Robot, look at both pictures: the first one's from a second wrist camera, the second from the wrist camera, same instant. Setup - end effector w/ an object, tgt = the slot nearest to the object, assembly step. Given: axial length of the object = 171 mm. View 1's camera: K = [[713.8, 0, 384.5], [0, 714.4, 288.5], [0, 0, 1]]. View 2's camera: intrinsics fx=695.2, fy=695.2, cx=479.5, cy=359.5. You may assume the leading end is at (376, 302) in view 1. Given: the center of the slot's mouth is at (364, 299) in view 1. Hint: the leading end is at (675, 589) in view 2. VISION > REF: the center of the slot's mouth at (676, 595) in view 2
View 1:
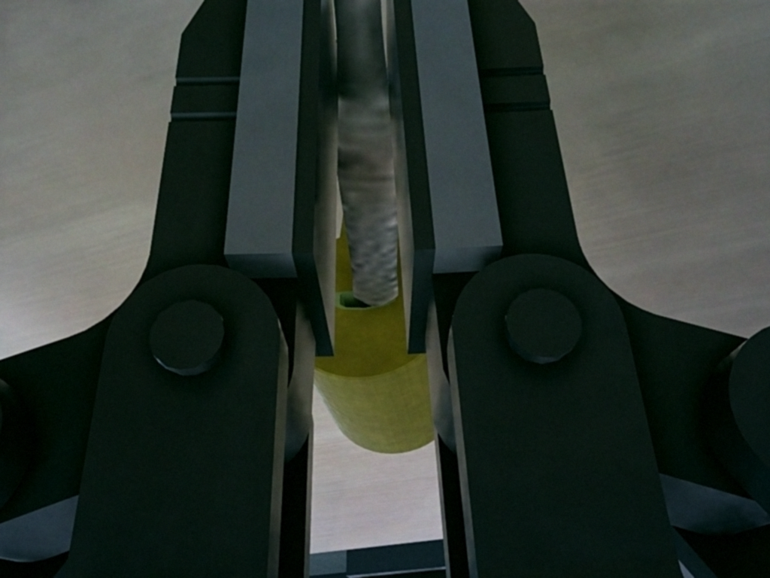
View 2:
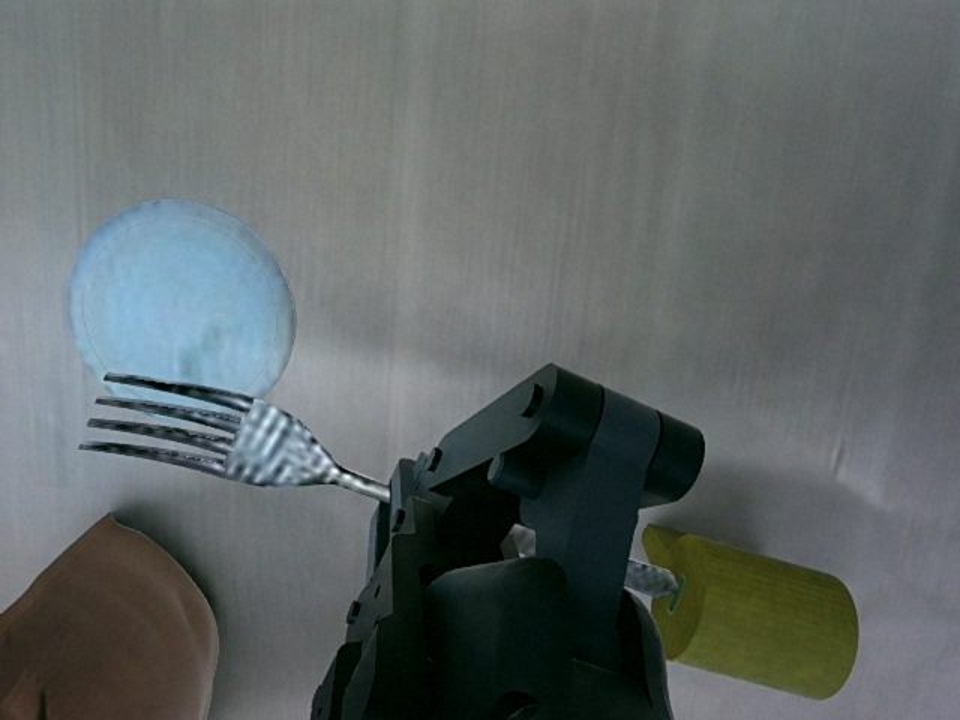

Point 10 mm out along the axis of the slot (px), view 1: (356, 276)
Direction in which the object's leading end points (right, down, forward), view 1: [0.01, 0.36, 0.93]
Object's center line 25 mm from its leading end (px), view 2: (609, 566)
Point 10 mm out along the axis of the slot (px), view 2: (647, 587)
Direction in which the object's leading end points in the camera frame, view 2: [0.88, 0.37, 0.29]
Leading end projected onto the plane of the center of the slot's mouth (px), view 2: (682, 591)
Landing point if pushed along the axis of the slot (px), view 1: (377, 307)

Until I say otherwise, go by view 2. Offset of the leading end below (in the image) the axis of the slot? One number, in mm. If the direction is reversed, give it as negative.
-2

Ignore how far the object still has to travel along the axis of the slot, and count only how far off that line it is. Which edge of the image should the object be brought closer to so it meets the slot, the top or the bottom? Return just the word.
bottom

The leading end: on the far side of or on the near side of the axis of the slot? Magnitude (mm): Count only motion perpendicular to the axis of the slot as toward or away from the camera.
3 mm to the near side

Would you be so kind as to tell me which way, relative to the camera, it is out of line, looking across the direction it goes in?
Toward the camera

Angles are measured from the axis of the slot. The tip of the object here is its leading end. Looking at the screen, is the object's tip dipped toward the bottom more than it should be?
Yes

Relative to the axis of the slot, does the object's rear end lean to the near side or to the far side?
Near side

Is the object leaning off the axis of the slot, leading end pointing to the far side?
Yes

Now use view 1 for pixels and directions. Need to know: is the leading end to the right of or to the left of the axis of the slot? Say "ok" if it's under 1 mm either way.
Right

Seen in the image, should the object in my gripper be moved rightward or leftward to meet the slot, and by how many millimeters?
Leftward, 2 mm
